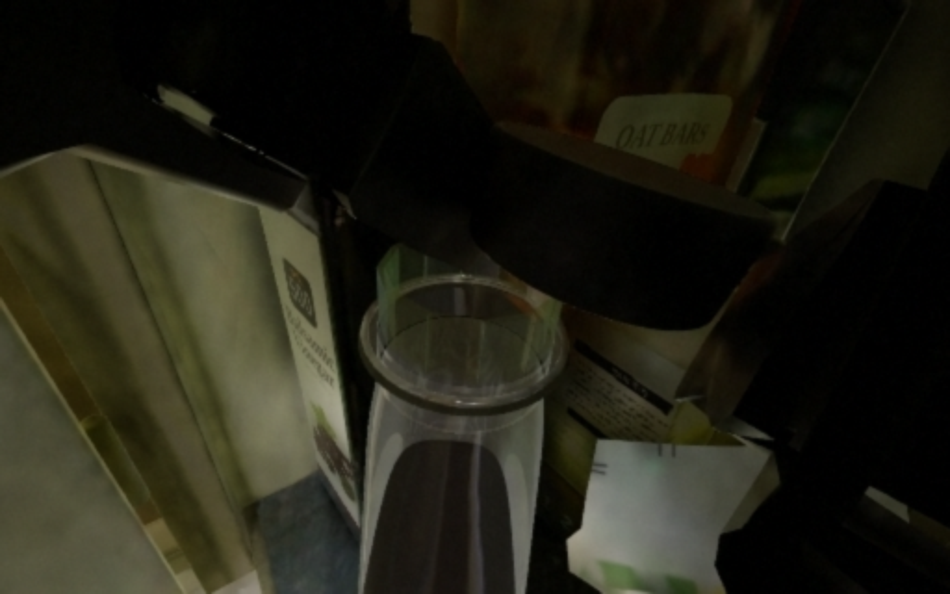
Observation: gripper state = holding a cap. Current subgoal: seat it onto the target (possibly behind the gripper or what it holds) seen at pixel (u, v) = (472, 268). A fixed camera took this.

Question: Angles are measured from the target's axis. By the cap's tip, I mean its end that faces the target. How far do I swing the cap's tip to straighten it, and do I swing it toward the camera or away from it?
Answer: 7°, away from the camera

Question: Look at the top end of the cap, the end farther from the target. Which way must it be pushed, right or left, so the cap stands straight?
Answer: Left

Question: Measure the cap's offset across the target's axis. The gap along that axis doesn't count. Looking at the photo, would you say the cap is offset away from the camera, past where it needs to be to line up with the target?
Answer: No

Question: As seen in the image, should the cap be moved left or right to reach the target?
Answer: Left

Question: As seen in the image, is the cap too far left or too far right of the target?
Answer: Too far right

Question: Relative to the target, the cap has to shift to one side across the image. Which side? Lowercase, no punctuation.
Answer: left
